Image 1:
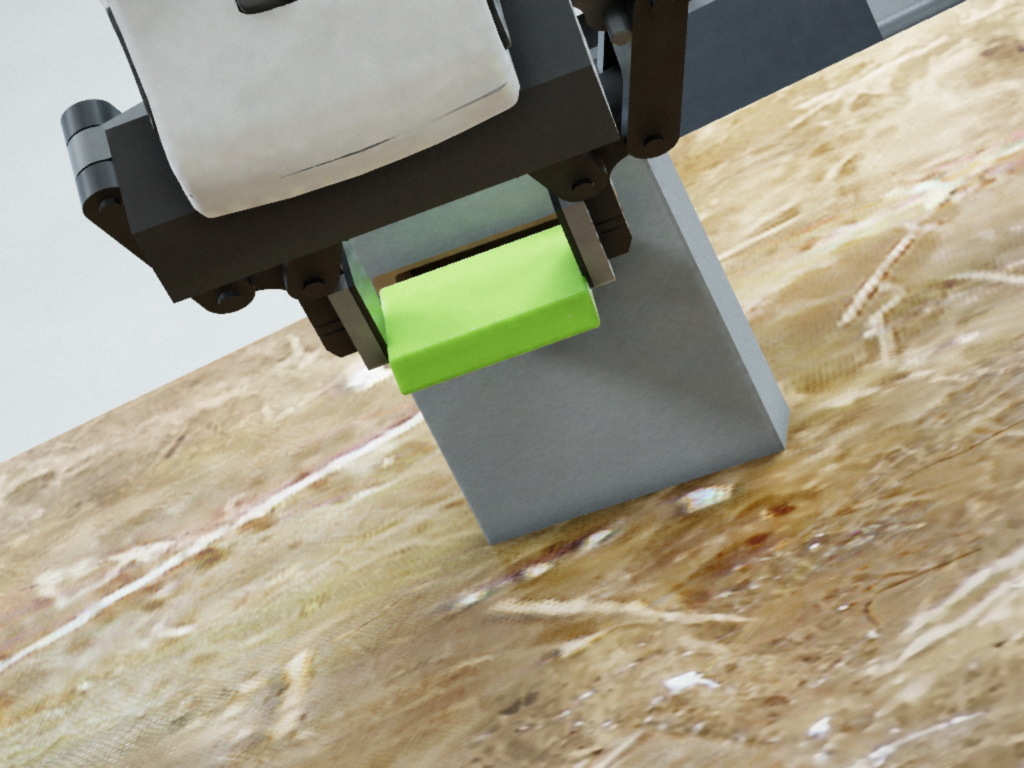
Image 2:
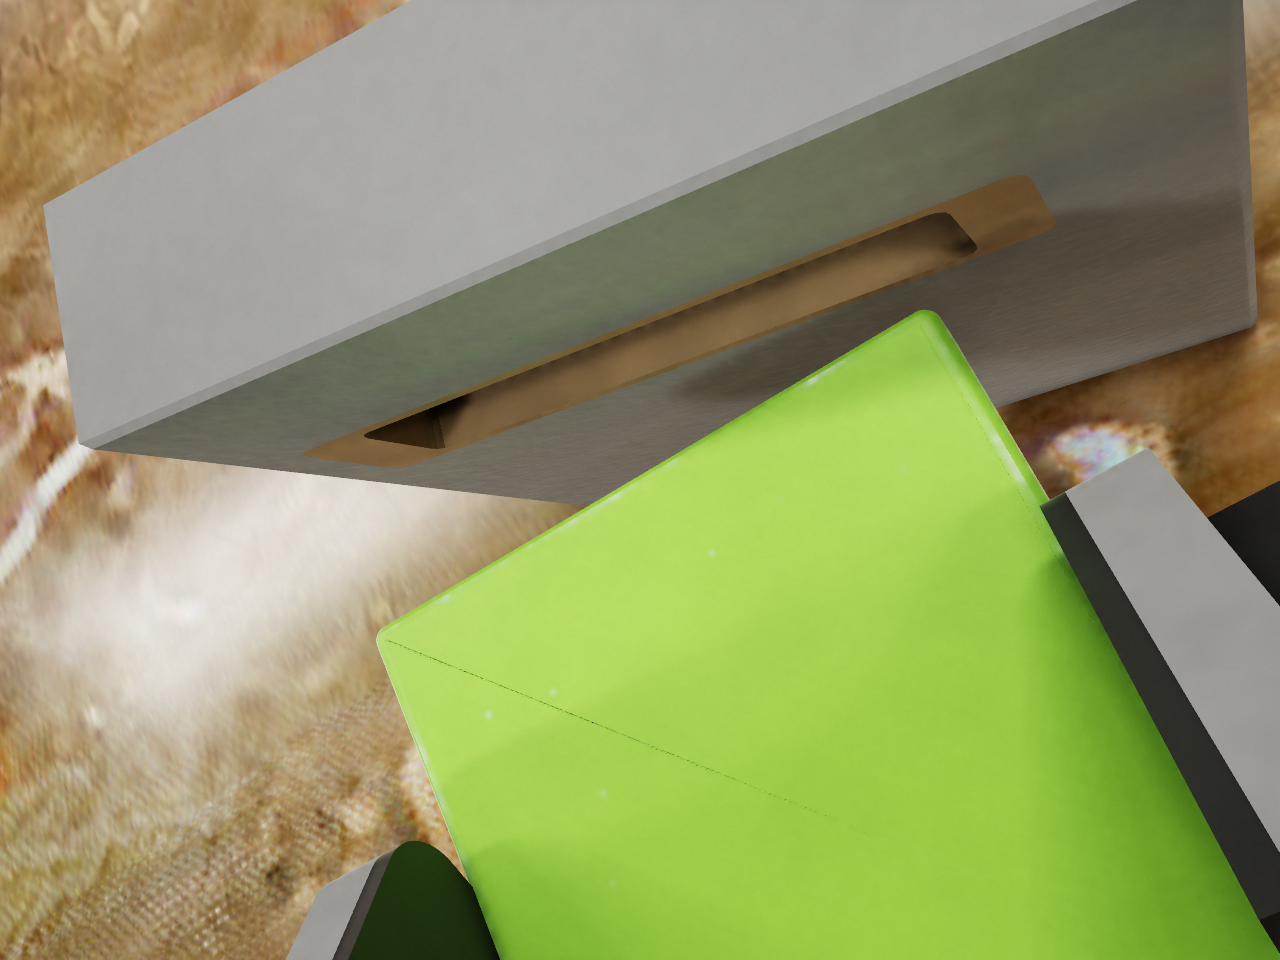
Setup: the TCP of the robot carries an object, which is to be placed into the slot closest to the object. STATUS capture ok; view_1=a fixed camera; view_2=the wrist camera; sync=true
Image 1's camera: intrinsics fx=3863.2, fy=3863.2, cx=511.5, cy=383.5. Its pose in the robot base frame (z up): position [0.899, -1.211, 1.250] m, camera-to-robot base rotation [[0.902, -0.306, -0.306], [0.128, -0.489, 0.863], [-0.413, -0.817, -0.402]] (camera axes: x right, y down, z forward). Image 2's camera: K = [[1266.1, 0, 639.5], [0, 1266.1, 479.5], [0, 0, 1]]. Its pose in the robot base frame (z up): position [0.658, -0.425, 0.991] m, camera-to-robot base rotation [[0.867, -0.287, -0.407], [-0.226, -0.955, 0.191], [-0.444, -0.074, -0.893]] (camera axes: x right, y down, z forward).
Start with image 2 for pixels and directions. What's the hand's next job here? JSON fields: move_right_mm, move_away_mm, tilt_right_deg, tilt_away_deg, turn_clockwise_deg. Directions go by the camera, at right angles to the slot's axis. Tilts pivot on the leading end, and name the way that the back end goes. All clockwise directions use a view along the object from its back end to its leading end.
{"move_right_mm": 2.6, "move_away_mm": 3.5, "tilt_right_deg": -11, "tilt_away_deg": 8, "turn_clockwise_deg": -5}
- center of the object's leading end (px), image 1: (480, 272)
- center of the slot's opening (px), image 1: (498, 263)
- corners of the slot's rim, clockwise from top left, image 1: (393, 275), (583, 208), (604, 250), (414, 316)
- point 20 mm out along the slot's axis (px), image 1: (486, 302)
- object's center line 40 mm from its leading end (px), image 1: (490, 331)
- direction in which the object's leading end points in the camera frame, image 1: [-0.07, -0.36, 0.93]
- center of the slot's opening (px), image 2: (653, 348)
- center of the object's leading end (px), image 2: (652, 487)
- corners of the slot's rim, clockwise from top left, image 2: (356, 436), (945, 208), (981, 250), (441, 450)
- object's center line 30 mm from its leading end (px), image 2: (833, 871)
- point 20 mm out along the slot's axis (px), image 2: (713, 593)
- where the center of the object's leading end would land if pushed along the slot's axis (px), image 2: (618, 343)
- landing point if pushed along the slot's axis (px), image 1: (486, 249)
